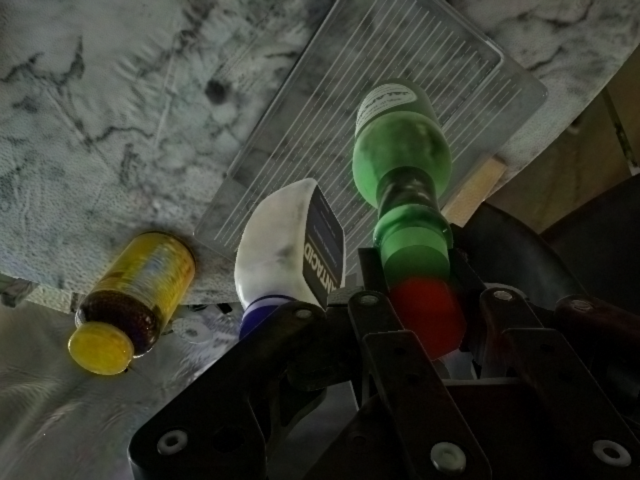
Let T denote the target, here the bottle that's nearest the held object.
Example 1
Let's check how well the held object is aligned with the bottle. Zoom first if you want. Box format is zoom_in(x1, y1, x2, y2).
zoom_in(340, 200, 500, 360)
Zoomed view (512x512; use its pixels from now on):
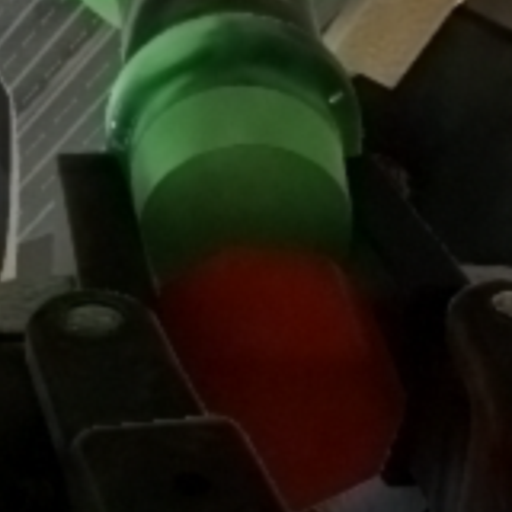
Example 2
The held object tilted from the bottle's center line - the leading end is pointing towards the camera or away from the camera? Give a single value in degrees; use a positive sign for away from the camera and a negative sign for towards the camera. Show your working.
If it were straight, the held object would be seen about 41° from end-on
It's seen about 46° from end-on
Its tail end leans 46 - 41 = 5° away from the camera, so its leading end points towards the camera
=> -5
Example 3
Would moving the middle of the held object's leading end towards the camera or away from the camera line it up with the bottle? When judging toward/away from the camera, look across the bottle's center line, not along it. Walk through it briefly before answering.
Leading end at (253, 337), bottle at (244, 233)
Gap along the axis ≈ 8.1 mm
Pushed straight on, it lands at (246, 287)
Its miss has a component of 53.9 px away from the camera
Scale that way ≈ 7.66 px/mm
Offset = 53.9 / 7.66 = 7.0 mm
=> towards
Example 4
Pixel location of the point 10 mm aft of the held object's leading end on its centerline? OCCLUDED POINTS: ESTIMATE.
(273, 411)
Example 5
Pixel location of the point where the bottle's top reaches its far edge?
(256, 315)
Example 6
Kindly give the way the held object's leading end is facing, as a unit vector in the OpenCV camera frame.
[-0.02, -0.59, 0.81]
